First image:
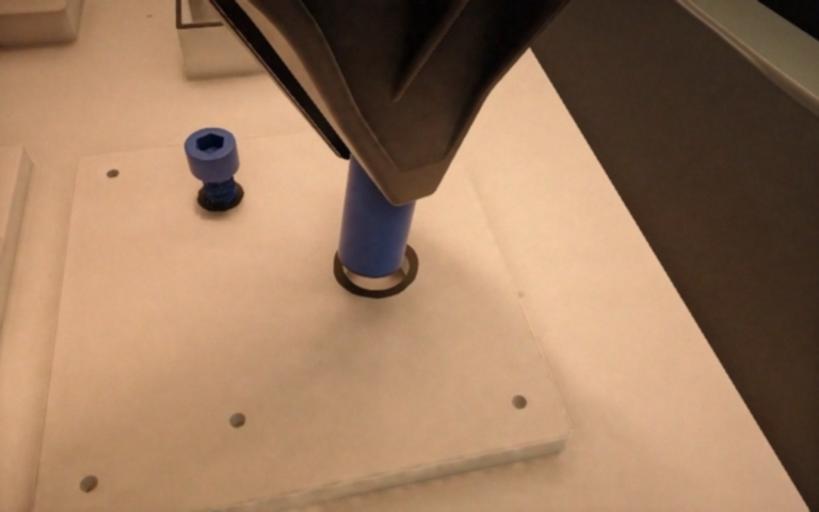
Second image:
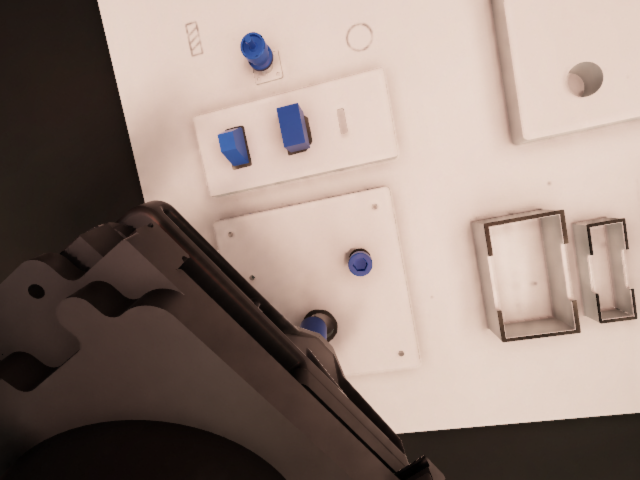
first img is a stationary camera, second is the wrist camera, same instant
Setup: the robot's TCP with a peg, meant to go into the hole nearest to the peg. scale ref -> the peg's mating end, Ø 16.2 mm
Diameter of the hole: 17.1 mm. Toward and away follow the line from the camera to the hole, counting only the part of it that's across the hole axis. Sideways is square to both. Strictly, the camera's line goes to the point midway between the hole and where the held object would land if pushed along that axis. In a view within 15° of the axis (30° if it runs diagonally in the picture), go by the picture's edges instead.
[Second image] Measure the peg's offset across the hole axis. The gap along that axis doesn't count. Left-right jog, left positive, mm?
-3.5 mm
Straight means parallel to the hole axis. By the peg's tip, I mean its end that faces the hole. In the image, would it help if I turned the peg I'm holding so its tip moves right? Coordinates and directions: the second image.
Yes
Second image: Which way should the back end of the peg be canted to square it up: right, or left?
It should be canted left.
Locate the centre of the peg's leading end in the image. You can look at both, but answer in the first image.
(370, 255)
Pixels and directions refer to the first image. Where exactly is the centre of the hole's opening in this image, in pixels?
(376, 263)
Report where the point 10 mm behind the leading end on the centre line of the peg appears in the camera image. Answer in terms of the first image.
(375, 225)
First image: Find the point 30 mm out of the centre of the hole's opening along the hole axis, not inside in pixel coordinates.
(378, 178)
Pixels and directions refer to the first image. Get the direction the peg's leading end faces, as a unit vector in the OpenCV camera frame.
[-0.17, 0.71, 0.68]
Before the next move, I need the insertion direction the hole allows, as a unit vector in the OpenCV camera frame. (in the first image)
[-0.06, 0.64, 0.76]
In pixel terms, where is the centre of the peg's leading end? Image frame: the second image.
(313, 328)
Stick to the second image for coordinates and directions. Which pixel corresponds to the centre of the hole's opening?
(320, 326)
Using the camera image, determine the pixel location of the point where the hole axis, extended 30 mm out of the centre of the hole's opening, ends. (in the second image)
(312, 347)
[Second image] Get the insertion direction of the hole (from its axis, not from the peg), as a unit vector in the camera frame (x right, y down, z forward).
[0.13, -0.10, 0.99]
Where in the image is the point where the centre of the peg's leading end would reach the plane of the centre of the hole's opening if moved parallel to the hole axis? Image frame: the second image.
(314, 324)
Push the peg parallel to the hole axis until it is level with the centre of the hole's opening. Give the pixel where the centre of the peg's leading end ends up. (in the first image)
(370, 273)
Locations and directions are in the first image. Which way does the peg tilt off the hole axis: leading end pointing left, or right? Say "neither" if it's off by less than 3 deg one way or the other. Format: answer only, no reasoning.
Left
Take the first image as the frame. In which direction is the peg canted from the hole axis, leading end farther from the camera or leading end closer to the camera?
Closer
